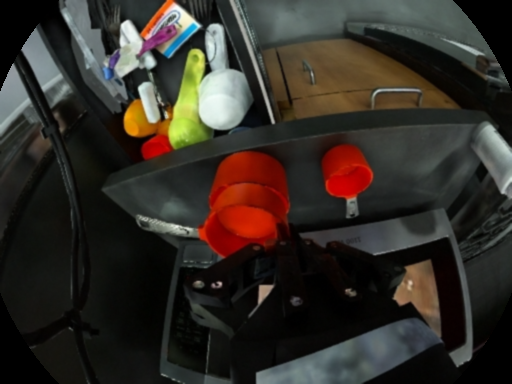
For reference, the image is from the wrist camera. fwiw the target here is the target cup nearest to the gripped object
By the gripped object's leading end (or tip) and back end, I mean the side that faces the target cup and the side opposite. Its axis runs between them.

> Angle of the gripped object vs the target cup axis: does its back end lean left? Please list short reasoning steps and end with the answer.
Leading end at (249, 213)
30 mm back along its center line: (246, 235)
If it were straight, that would be at (247, 241)
The difference has a component of 1.9 px left
At about 1.14 px/mm, that's 1.9 / 1.14 = 1.7 mm
Its back end leans asin(1.7 / 30) = 3° that way, so its leading end points right
=> yes
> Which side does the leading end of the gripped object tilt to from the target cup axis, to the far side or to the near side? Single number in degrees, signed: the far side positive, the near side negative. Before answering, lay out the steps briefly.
If it were straight, the gripped object would be seen about 59° from end-on
It's seen about 40° from end-on
Its back end leans 59 - 40 = 19° to the near side, so its leading end points to the far side
=> 19
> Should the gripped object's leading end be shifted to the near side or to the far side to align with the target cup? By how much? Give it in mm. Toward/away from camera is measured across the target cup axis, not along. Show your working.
Leading end at (249, 213), target cup at (248, 208)
Gap along the axis ≈ 15.6 mm
Pushed straight in, it lands at (250, 200)
Its miss has a component of 7.9 px to the near side
Scale that way ≈ 0.52 px/mm
Offset = 7.9 / 0.52 = 15.2 mm
=> 15.2 mm to the far side
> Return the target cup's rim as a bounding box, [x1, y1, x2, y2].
[210, 183, 287, 225]
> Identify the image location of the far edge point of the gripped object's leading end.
(247, 237)
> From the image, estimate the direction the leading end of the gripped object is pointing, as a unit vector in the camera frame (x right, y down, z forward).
[0.08, -0.55, 0.83]
